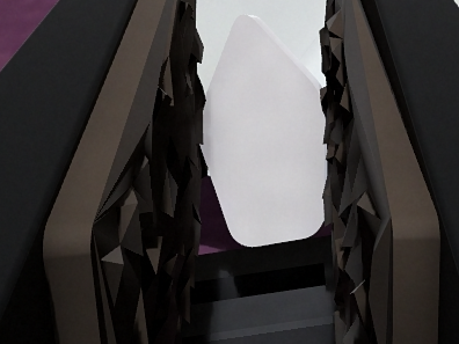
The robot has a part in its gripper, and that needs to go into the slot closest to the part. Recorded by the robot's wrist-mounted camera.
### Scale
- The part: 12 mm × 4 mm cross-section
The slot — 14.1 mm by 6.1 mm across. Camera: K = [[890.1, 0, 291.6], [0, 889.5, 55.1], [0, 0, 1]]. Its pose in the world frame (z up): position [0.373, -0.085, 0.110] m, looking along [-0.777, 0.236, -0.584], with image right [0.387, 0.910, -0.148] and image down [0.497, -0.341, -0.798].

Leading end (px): [281, 239]
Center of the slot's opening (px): [254, 284]
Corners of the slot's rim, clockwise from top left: [187, 283], [323, 262], [325, 285], [179, 306]
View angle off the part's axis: 78.5°
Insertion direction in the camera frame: [0.15, 0.98, 0.12]
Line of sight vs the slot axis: 69.6°
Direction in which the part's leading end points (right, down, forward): [0.14, 0.99, 0.00]
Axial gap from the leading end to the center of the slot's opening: 5 mm
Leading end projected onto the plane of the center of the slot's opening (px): [290, 291]

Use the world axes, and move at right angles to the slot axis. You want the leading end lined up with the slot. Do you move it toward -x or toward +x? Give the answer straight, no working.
-x

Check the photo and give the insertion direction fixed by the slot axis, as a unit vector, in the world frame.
[0.46, -0.17, -0.87]

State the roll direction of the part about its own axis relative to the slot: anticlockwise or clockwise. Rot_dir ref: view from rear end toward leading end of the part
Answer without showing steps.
Clockwise

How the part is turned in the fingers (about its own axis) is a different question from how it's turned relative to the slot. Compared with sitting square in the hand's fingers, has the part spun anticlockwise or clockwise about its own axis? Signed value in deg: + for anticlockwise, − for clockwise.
-9.9

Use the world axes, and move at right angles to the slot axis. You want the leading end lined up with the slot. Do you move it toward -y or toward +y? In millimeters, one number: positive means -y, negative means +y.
3

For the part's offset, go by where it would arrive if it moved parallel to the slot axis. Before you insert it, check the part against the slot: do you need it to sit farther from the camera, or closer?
Farther

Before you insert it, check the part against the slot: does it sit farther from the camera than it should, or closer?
Closer

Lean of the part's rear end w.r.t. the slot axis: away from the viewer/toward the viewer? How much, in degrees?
Away, 6.5°

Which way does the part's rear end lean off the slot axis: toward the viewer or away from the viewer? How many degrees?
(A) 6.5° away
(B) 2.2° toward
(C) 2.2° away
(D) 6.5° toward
A

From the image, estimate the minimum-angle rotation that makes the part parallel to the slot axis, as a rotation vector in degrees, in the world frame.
[3, 6, 0]

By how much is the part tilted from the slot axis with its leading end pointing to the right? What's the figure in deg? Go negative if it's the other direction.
-1.4
